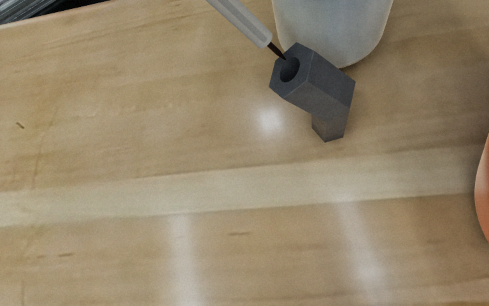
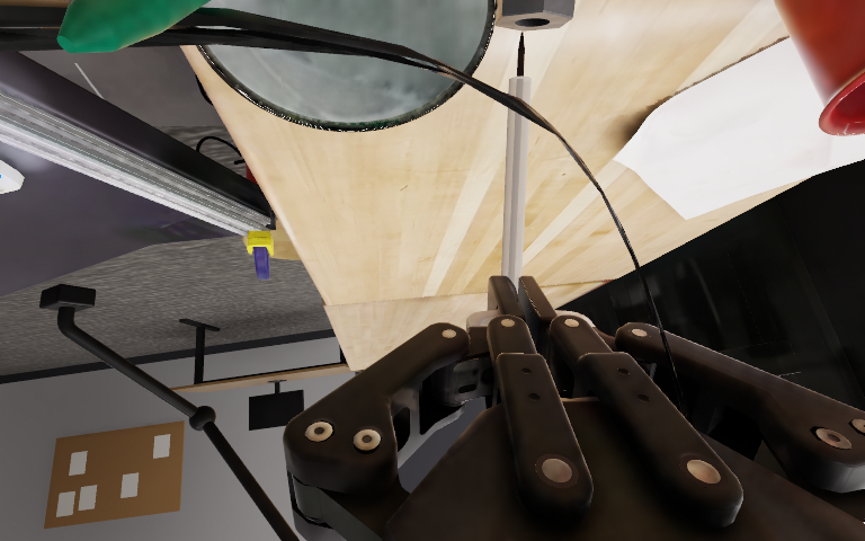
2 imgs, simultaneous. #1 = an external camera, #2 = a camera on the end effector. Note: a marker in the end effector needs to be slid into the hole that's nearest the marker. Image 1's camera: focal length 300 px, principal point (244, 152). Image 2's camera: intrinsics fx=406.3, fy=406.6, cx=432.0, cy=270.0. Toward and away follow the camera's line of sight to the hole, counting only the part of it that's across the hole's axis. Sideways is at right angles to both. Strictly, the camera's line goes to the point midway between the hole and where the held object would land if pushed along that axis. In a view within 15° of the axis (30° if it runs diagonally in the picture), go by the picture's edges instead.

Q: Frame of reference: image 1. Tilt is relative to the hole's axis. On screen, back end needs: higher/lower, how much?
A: Lower, 7°

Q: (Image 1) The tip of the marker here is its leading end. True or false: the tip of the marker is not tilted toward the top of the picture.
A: True

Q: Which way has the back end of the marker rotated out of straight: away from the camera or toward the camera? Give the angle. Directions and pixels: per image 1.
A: Toward the camera, 5°

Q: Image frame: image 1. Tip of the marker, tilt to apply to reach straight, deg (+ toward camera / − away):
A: 5°

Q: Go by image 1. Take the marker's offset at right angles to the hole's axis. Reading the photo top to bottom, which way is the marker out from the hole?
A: Toward the top

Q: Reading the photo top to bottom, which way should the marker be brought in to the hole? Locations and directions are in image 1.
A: Toward the bottom

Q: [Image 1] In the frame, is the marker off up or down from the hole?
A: up

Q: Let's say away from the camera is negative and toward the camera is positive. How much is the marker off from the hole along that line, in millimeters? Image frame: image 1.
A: -2.6 mm
